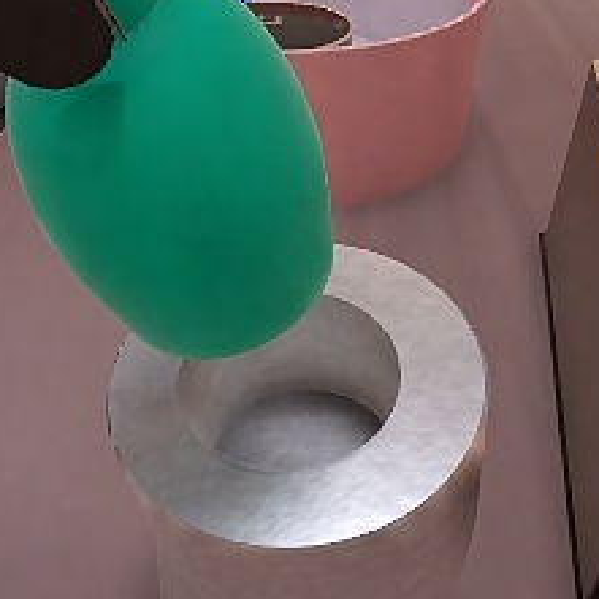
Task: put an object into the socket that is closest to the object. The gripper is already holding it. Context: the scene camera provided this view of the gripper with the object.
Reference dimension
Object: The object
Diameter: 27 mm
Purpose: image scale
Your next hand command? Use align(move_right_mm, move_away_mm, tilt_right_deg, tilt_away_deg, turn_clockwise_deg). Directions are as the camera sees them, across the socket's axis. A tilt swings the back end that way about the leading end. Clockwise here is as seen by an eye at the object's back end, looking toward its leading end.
align(4.0, 3.9, 9, -2, 0)
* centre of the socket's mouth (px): [284, 374]
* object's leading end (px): [228, 279]
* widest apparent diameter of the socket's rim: 225 px
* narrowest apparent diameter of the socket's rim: 179 px
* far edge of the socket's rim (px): [265, 294]
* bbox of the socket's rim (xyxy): [176, 291, 400, 471]
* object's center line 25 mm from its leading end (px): [135, 94]
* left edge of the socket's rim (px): [177, 396]
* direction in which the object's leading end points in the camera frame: [0.42, 0.61, 0.67]
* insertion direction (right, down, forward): [0.27, 0.63, 0.73]
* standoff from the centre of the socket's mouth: 24.3 mm
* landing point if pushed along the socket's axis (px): [259, 404]
